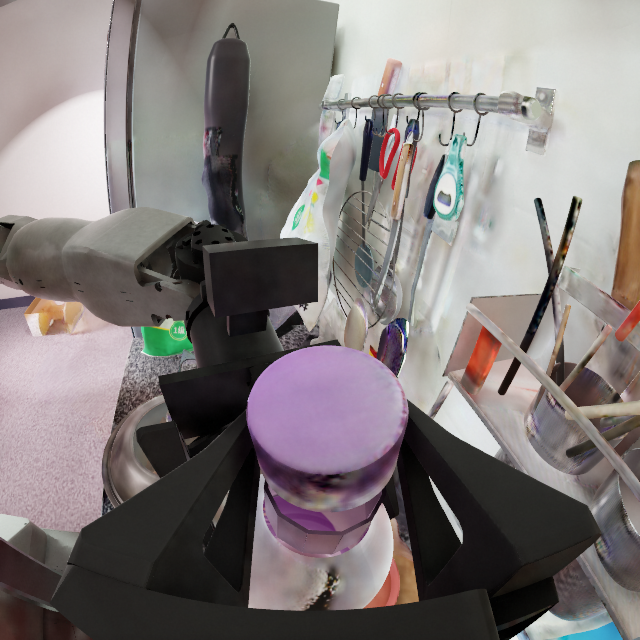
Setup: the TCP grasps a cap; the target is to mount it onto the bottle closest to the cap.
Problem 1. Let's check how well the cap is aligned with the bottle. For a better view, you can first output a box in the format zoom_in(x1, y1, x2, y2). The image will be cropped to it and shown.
zoom_in(150, 360, 420, 630)
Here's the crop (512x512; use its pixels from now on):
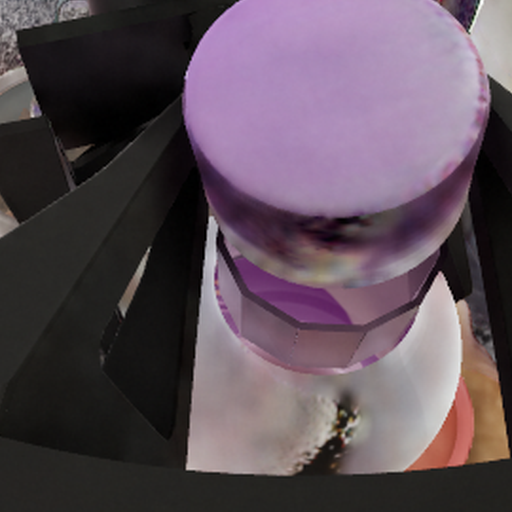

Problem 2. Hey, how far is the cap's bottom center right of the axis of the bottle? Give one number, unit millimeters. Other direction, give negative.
-2.3

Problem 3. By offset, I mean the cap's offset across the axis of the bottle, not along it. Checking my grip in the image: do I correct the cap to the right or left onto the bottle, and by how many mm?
Right, 2.3 mm

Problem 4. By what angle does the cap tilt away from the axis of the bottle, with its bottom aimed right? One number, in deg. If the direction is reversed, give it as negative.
+5.9

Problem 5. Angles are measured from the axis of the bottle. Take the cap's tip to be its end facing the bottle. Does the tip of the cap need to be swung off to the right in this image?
No.

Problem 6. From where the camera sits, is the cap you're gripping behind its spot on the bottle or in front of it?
Behind

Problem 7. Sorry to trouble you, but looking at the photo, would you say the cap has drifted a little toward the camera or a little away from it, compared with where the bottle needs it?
away

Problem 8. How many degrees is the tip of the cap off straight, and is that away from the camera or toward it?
7.3°, away from the camera

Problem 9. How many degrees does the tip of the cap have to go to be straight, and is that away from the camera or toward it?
7.3°, toward the camera

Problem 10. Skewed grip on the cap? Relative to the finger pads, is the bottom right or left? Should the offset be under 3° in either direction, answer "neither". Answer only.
neither
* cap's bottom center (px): (336, 164)
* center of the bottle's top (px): (334, 226)
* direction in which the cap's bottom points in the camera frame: [0.02, 0.77, 0.64]
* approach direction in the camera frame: [-0.10, 0.83, 0.55]
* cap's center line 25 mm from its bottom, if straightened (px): (356, 74)
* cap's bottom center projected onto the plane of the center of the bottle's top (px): (332, 181)
